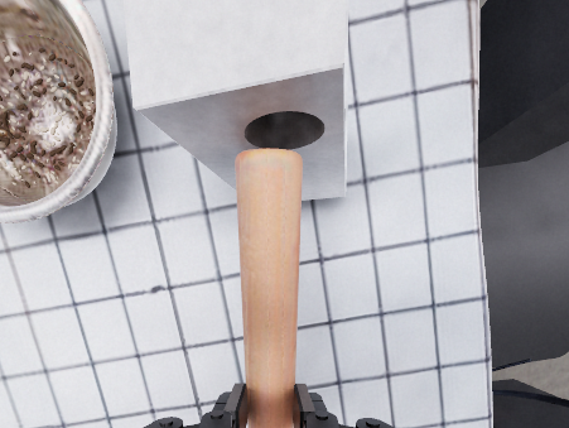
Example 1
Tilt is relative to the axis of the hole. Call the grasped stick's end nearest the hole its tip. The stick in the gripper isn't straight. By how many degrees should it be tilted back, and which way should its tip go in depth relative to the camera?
13.3°, tip away from the camera
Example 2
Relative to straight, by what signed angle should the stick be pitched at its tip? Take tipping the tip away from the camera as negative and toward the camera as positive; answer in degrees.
-13.3°
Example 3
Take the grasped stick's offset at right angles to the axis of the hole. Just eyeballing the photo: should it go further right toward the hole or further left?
It should go further right.
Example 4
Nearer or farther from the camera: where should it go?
nearer
